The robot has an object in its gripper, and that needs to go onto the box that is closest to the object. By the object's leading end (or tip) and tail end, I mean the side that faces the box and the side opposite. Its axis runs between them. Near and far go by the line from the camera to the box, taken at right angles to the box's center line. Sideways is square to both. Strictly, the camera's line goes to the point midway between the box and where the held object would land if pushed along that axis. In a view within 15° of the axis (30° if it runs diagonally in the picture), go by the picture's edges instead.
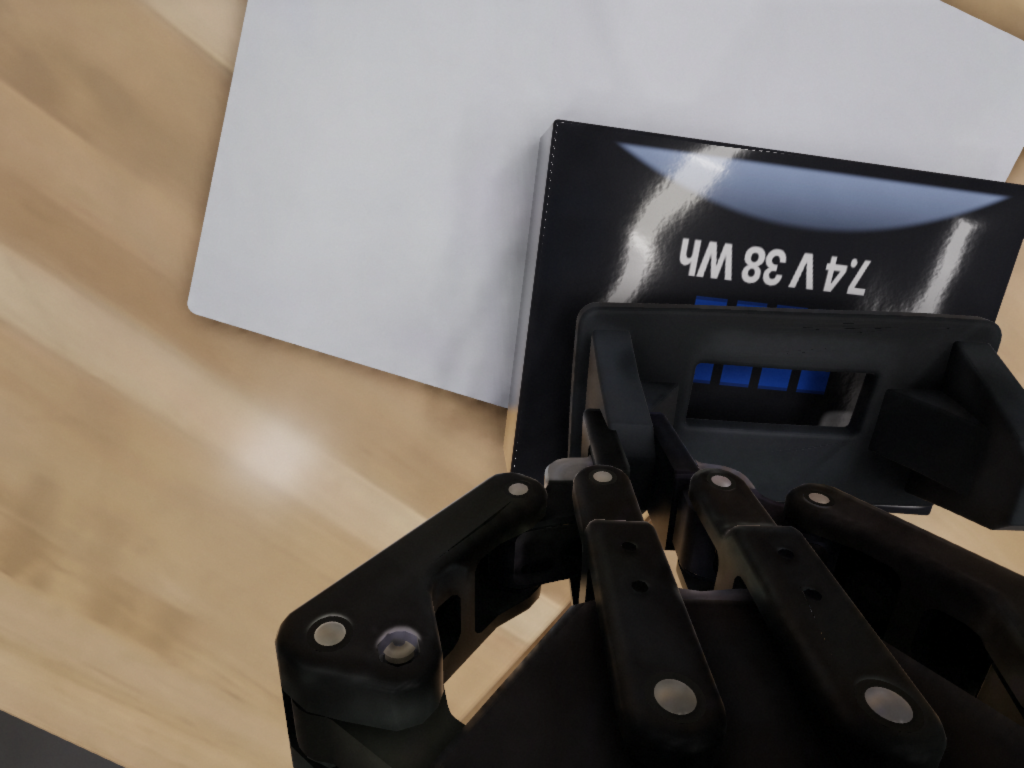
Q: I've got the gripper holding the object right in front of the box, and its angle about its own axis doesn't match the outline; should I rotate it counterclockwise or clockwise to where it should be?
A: Rotate it 5° clockwise.
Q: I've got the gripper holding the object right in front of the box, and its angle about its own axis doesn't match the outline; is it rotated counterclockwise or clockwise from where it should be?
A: It's rotated 5° counterclockwise from where it should be.
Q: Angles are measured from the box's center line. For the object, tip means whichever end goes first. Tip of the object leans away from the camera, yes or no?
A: Yes
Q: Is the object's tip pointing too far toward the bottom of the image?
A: No
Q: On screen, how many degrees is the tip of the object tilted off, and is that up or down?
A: 8°, up
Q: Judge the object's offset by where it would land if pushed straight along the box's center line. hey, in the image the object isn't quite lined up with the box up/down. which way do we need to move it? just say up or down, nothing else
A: up
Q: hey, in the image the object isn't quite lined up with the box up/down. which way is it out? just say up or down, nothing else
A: down
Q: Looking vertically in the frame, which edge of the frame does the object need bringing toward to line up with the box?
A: The top edge
